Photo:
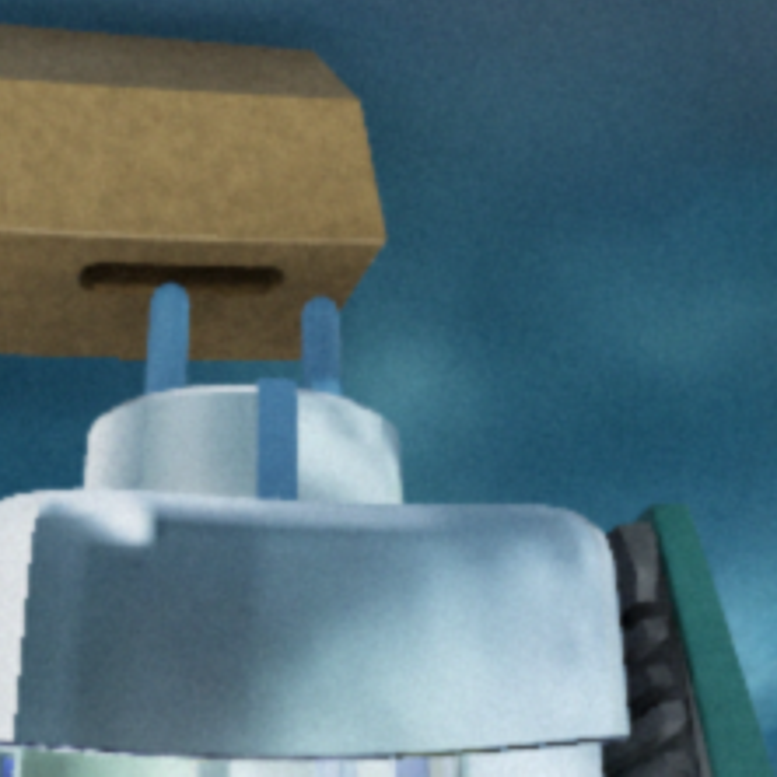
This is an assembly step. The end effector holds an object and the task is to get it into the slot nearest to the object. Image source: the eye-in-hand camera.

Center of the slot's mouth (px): (182, 280)
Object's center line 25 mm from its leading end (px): (243, 483)
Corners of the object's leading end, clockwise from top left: (158, 277), (338, 293), (329, 307), (154, 292)
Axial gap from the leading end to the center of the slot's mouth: 4 mm
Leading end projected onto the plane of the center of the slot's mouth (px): (243, 266)
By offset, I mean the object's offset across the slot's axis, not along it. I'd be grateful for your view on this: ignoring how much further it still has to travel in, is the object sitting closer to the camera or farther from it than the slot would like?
closer
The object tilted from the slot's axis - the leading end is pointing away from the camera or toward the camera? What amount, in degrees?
0°
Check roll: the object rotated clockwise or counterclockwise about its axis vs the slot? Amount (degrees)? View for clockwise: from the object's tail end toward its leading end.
2° counterclockwise
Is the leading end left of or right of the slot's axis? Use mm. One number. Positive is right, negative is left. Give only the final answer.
8
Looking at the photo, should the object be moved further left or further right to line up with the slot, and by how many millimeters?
Further left, 8 mm
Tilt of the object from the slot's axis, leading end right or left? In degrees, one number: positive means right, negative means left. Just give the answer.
6
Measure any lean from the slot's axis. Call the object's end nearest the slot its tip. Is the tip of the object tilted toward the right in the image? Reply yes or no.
yes
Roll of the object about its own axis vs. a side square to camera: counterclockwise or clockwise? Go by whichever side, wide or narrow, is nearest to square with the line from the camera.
Clockwise
